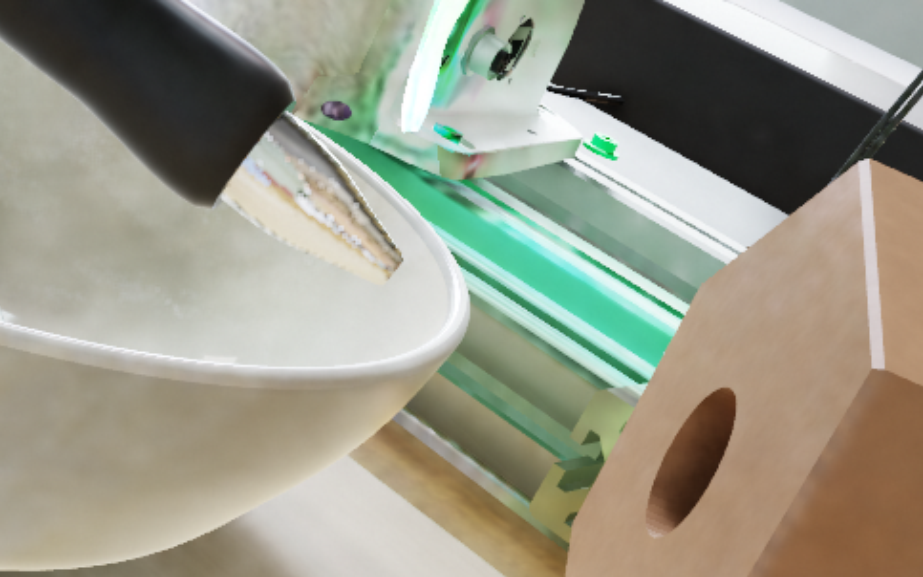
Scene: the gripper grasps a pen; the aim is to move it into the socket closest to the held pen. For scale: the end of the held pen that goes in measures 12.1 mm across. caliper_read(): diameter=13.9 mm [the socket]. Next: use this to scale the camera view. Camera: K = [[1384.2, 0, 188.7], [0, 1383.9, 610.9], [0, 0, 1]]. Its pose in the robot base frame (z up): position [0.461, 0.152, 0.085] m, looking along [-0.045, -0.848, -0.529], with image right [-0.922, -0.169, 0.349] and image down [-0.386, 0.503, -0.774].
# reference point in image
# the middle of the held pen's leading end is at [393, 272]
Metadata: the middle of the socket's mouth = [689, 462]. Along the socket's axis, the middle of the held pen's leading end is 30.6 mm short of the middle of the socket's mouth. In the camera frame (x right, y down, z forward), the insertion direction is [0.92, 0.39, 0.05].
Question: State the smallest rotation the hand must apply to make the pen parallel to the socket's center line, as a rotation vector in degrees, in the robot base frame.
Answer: [0, 15, 7]
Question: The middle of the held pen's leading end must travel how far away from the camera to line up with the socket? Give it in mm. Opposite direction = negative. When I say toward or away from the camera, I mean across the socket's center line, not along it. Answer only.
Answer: 8.9
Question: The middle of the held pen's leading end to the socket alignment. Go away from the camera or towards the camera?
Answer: away
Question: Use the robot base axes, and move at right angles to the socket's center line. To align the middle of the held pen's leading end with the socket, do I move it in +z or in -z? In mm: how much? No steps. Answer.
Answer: -z, 6.9 mm
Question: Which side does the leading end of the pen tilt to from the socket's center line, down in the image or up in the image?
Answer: down
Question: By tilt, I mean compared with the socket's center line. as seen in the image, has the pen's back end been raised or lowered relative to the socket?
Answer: it's been raised.
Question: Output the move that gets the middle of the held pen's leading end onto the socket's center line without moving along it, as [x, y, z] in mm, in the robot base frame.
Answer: [0.0, -7.1, -6.9]
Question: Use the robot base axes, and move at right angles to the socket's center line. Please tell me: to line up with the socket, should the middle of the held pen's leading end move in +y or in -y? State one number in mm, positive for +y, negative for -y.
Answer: -7.1
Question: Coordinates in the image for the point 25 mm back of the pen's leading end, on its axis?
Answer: [142, 61]
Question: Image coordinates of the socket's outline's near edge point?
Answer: [714, 475]
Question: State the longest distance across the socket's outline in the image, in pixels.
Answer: 167 px
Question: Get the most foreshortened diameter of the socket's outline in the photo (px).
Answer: 53 px
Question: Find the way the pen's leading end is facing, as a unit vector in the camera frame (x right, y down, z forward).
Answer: [0.78, 0.63, 0.08]
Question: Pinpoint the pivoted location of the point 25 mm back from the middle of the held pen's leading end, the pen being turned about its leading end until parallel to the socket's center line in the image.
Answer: [96, 143]
